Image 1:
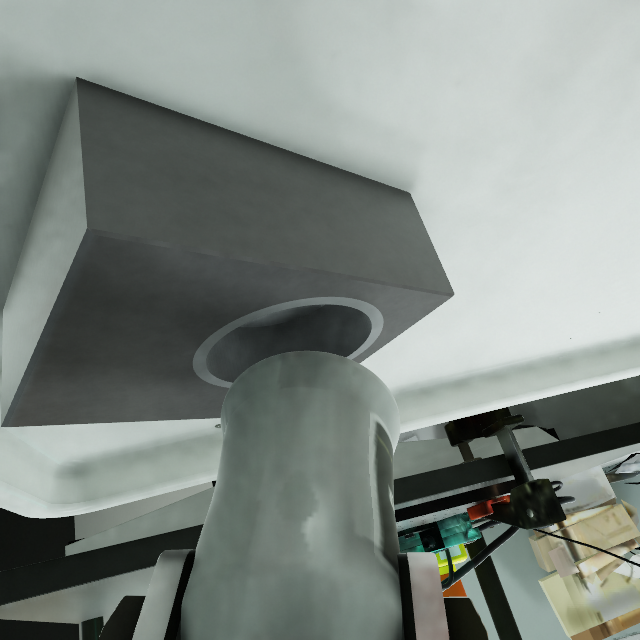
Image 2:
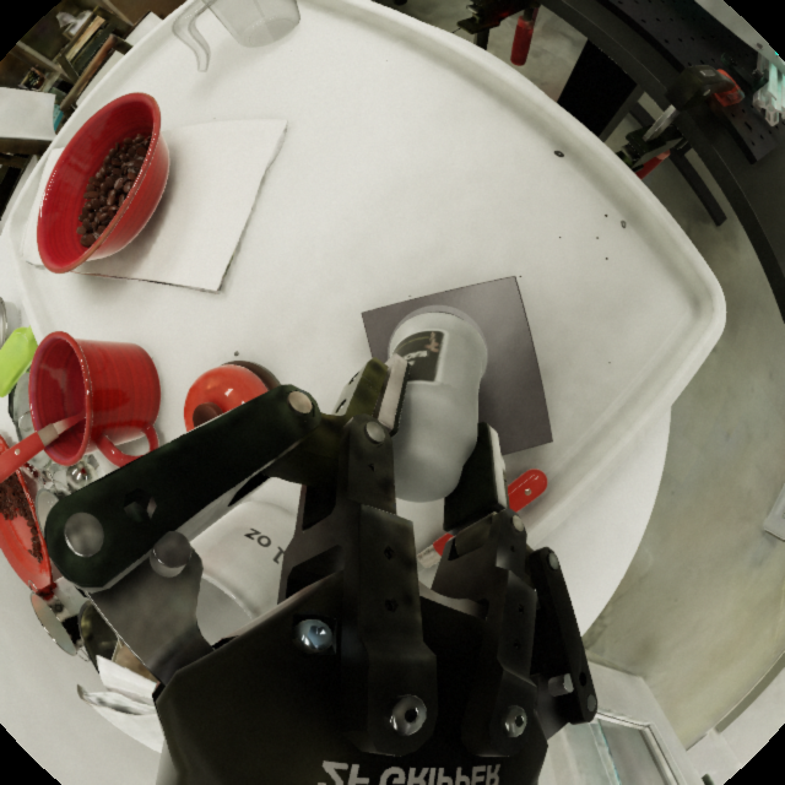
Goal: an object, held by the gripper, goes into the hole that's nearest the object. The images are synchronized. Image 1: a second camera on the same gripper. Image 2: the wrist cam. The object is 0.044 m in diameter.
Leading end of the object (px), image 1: (310, 420)
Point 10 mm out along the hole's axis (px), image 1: (299, 383)
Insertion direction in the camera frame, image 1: [-0.26, -0.86, 0.44]
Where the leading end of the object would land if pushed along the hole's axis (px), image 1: (291, 347)
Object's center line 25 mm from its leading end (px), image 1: (303, 503)
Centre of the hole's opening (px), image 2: (438, 355)
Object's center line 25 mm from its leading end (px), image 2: (431, 389)
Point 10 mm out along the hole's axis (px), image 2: (438, 354)
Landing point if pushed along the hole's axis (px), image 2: (436, 356)
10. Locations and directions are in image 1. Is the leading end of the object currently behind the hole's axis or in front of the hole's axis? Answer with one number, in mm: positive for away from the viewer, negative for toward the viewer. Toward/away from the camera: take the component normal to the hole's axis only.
-0.7
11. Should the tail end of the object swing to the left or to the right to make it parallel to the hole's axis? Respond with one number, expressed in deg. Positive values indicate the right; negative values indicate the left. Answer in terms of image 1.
13
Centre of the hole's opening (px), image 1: (291, 349)
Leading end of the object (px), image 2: (438, 354)
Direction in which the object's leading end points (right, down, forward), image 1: [0.04, -0.53, 0.85]
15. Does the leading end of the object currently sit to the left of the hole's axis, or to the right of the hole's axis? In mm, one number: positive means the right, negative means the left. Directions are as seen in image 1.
0.2
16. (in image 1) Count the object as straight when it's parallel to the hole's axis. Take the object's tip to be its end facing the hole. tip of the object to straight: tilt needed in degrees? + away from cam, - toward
-33°
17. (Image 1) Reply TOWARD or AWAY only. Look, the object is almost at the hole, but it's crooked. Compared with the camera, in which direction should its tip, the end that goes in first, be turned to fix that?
TOWARD
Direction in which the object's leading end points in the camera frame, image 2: [0.21, -0.63, 0.75]
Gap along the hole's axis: 20.6 mm
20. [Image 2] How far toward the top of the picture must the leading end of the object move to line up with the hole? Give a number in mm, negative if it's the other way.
0.4
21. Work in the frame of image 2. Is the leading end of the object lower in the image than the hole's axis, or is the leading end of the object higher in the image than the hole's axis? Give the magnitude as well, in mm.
Lower, 0.4 mm
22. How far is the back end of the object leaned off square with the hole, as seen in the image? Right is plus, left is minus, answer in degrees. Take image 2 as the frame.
-8°
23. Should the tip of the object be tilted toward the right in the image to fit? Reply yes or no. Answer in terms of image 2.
no
